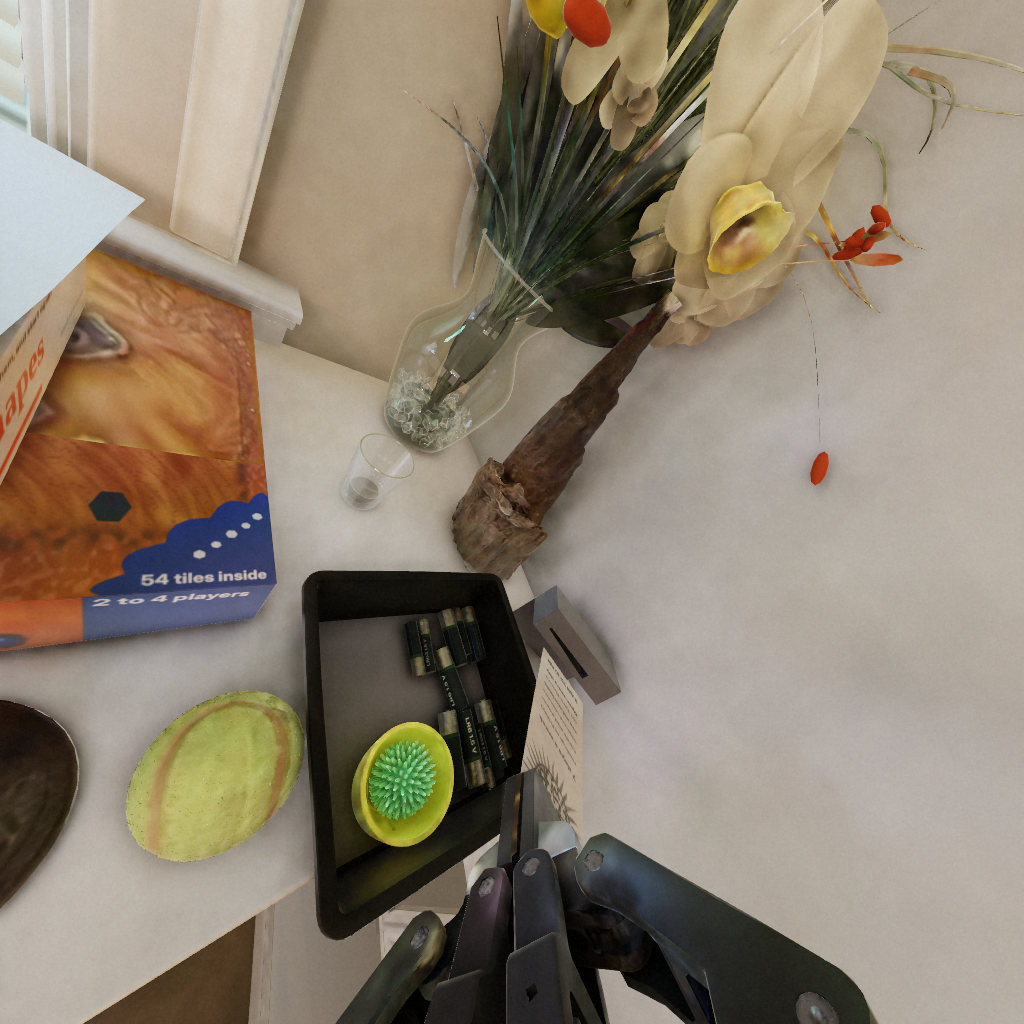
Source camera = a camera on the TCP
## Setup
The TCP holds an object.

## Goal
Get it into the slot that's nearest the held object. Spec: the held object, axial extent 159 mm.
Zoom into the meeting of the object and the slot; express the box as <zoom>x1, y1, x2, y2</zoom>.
<zoom>320, 530, 740, 950</zoom>
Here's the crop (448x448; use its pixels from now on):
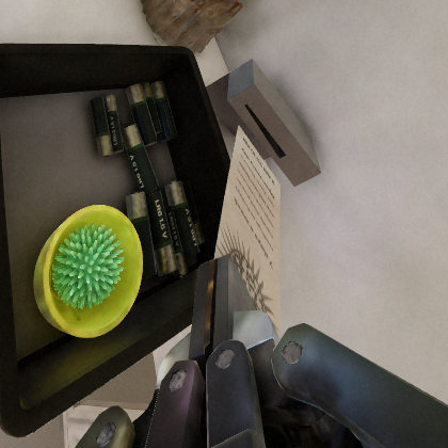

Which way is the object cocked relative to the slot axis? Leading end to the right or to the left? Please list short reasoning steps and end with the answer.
Leading end at (259, 154)
50 mm back along its center line: (256, 190)
If it were straight, that would be at (262, 209)
The difference has a component of 4.2 px to the left
At about 1.64 px/mm, that's 4.2 / 1.64 = 2.6 mm
Its rear end leans asin(2.6 / 50) = 3° that way, so its leading end points to the right
Answer: Right

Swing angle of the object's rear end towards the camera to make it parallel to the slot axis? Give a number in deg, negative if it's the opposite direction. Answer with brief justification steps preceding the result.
If it were straight, the object would be seen about 38° from end-on
It's seen about 24° from end-on
Its rear end leans 38 - 24 = 14° nearer to the camera, so its leading end points further from the camera
Answer: -14

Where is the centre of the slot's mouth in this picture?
(265, 130)

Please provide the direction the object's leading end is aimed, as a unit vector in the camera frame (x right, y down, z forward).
[0.17, 0.01, 0.99]

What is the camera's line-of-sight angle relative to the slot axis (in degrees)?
35°

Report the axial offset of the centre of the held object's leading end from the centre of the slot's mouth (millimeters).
32.0 mm

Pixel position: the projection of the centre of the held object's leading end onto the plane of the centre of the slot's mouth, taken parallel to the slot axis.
(257, 128)

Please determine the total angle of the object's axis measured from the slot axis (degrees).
15°
